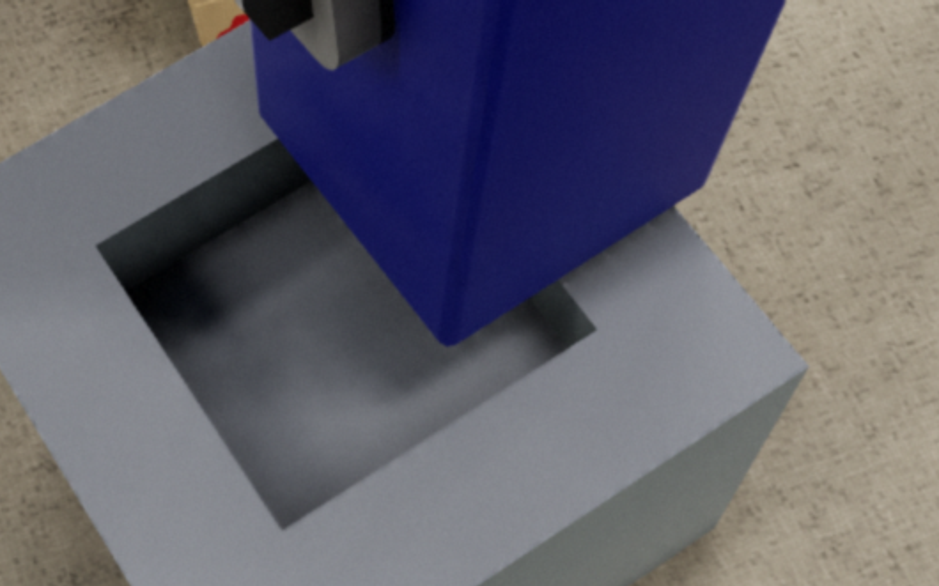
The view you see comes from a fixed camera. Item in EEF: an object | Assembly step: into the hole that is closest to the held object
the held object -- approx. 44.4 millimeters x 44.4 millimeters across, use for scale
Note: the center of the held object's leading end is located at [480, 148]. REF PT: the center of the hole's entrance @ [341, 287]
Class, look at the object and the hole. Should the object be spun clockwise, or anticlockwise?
clockwise
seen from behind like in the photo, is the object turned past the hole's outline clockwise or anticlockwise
anticlockwise
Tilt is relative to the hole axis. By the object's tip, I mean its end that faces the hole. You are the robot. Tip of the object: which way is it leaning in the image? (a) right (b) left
b
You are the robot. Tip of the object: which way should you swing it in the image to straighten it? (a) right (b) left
a
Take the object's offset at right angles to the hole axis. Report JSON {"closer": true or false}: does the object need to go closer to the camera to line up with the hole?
{"closer": true}
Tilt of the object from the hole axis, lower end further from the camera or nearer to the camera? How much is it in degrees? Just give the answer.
Nearer, 2 degrees
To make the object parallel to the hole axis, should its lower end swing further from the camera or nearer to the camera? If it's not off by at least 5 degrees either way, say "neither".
neither
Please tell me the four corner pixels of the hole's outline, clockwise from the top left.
[93, 245], [394, 69], [599, 330], [281, 533]
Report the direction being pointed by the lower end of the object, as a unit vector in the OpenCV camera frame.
[-0.03, 0.37, 0.93]
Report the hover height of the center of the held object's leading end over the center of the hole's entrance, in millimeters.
3.9 mm
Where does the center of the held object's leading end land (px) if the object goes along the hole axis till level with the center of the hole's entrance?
[480, 163]
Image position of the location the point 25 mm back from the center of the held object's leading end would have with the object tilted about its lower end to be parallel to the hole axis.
[482, 38]
